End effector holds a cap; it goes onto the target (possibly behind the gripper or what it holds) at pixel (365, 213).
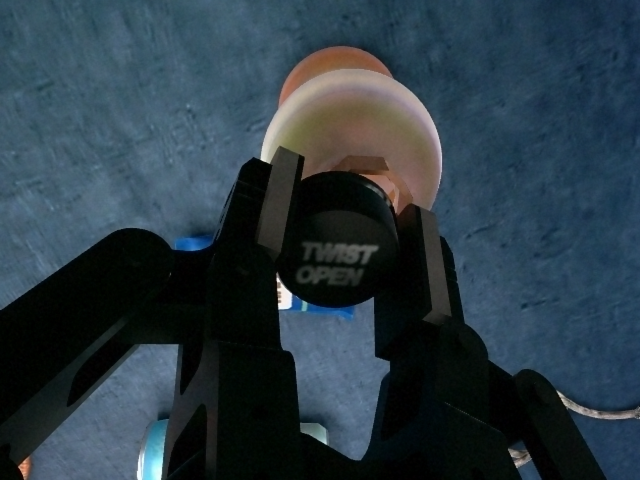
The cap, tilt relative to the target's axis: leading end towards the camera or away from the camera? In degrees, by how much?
Towards, 9°
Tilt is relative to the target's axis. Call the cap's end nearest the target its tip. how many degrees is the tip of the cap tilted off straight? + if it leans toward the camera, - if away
+9°
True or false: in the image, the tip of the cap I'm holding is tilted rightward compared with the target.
True
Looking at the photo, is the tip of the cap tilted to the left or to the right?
To the right.
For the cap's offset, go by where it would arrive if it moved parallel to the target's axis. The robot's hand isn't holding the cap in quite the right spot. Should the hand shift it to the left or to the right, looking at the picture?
It should shift it to the right.
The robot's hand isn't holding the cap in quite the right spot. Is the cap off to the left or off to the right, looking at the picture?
It's off to the left.
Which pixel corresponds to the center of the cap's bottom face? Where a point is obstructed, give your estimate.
(335, 225)
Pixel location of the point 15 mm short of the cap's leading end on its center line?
(337, 258)
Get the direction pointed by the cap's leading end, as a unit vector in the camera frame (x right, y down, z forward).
[-0.02, -0.55, 0.83]
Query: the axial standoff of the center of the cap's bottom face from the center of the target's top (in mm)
7.5 mm
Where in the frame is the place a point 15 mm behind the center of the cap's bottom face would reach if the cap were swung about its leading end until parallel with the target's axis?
(337, 250)
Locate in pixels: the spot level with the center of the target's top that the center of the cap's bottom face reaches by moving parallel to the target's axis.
(334, 215)
